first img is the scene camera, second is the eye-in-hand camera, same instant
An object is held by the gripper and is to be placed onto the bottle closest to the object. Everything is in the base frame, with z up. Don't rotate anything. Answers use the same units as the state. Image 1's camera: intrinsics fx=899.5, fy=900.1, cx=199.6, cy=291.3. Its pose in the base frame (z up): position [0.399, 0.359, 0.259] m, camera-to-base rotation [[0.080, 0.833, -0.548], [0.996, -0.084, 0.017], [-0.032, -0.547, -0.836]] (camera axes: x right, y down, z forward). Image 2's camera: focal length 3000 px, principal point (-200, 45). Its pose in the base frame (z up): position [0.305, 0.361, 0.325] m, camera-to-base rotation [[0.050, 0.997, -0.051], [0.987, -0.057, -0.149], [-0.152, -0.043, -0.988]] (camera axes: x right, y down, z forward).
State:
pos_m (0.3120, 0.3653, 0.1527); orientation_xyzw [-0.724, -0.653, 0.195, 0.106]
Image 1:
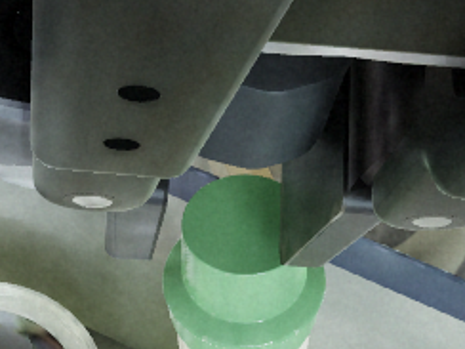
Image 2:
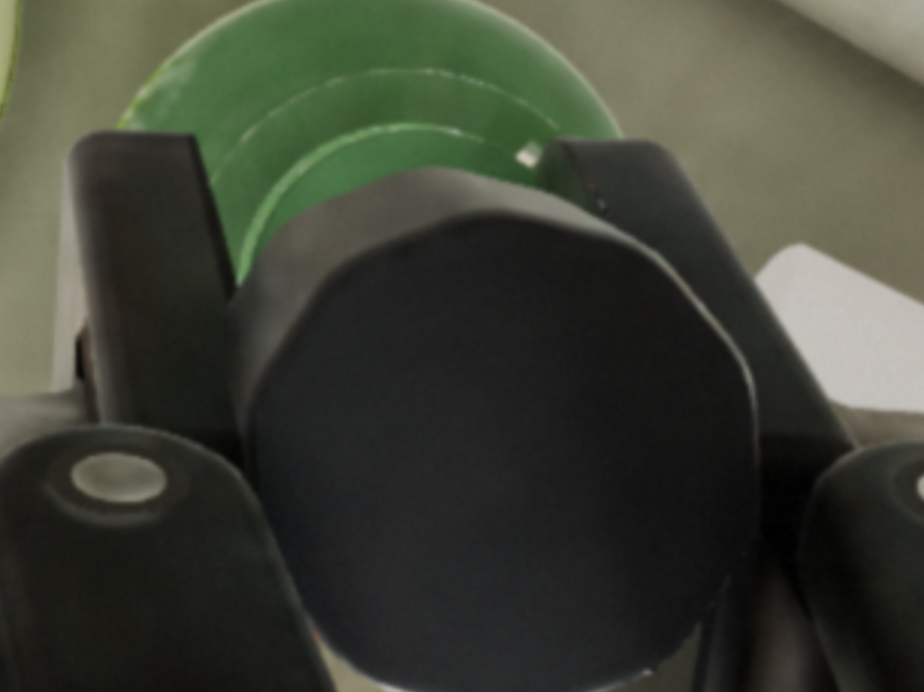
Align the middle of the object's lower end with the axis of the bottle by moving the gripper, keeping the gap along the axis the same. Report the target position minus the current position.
(-0.0034, 0.0009, 0.0000)
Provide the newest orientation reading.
[-0.724, -0.653, 0.195, 0.106]
